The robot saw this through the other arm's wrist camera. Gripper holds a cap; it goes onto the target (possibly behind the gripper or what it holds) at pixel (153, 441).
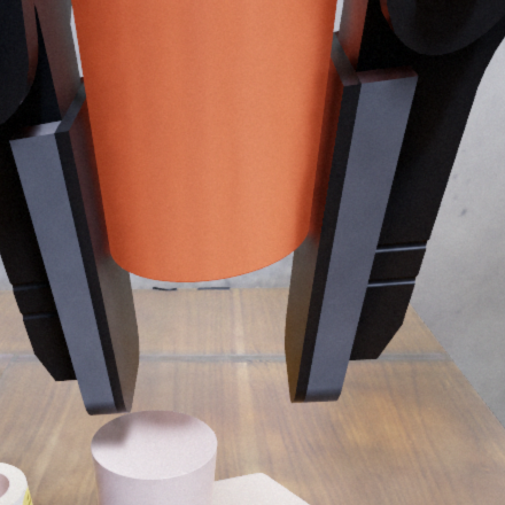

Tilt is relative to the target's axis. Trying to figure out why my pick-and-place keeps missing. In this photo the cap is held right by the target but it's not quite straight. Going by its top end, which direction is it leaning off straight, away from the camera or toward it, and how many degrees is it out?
Toward the camera, 8°

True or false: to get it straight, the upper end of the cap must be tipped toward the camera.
False

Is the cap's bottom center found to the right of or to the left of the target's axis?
Right

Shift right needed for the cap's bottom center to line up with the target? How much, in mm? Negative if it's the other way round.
-7.9

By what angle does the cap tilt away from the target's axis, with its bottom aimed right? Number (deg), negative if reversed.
5

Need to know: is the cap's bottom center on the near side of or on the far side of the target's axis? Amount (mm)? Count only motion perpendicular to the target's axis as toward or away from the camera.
Near side, 0.5 mm
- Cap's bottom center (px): (206, 234)
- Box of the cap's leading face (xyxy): [110, 193, 308, 282]
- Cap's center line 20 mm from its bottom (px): (202, 14)
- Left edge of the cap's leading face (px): (110, 246)
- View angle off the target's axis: 59 deg
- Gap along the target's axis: 32.4 mm
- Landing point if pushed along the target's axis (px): (196, 442)
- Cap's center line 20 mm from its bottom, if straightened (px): (218, 10)
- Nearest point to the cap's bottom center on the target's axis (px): (149, 234)
